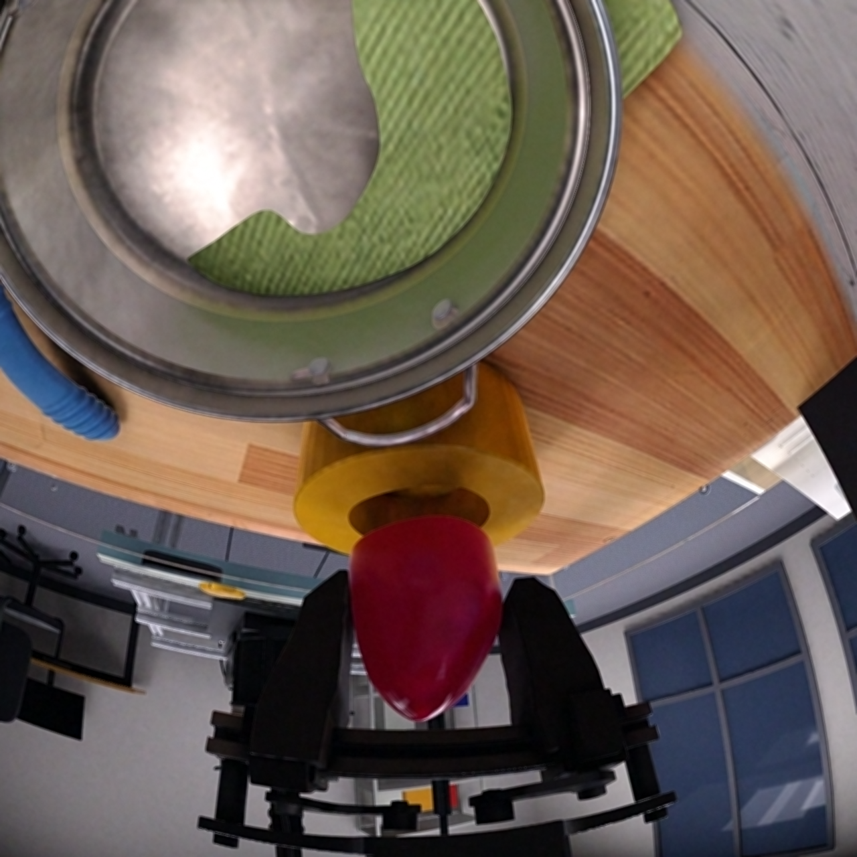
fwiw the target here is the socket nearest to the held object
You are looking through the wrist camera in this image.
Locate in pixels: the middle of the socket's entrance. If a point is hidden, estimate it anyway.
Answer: (420, 520)

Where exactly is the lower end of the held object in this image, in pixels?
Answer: (423, 562)

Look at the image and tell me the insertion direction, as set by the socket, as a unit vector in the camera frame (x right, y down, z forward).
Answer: [-0.06, -0.78, 0.62]

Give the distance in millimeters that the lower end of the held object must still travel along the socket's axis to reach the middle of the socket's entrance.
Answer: 13.7 mm

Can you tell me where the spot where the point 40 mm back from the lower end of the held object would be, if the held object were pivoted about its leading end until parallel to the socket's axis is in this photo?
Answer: (432, 700)

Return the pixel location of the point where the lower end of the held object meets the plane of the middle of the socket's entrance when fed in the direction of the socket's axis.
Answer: (420, 520)

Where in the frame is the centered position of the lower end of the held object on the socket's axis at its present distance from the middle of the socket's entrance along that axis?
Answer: (422, 562)

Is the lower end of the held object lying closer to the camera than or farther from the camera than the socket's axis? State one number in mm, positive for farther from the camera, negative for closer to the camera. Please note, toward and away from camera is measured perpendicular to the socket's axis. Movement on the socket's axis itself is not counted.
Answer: +0.3

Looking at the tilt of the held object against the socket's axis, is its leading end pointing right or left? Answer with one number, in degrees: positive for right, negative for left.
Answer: 0

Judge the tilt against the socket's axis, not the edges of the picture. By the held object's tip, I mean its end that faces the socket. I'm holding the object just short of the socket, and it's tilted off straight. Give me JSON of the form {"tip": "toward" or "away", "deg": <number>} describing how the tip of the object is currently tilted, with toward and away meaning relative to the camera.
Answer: {"tip": "away", "deg": 17}

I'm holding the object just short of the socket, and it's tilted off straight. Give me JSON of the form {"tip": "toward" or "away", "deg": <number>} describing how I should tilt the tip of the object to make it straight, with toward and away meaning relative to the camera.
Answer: {"tip": "toward", "deg": 17}
